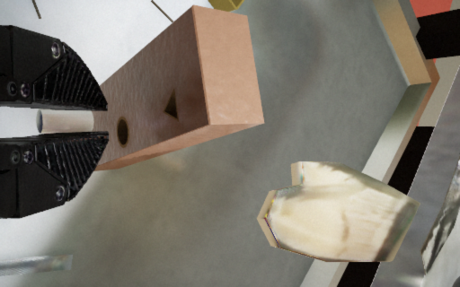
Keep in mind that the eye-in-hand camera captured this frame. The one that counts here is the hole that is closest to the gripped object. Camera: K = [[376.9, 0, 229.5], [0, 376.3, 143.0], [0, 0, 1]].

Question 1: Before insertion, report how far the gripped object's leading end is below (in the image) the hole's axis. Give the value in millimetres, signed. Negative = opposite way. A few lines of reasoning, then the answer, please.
Leading end at (90, 121), hole at (122, 132)
Gap along the axis ≈ 18.3 mm
Pushed straight in, it lands at (123, 120)
Its miss has a component of 11.6 px up in the image
Scale that way ≈ 1.78 px/mm
Offset = 11.6 / 1.78 = 6.5 mm
Answer: -6.5

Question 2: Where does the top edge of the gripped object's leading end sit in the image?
(90, 109)

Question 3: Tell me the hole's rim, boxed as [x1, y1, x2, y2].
[117, 119, 127, 144]

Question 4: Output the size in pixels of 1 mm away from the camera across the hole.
0.7

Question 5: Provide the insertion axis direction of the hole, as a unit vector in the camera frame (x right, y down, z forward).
[0.78, -0.06, 0.62]

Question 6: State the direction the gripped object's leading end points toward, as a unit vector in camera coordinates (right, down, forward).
[0.77, -0.04, 0.64]

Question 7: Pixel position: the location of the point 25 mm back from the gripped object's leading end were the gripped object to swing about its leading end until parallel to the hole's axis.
(38, 122)
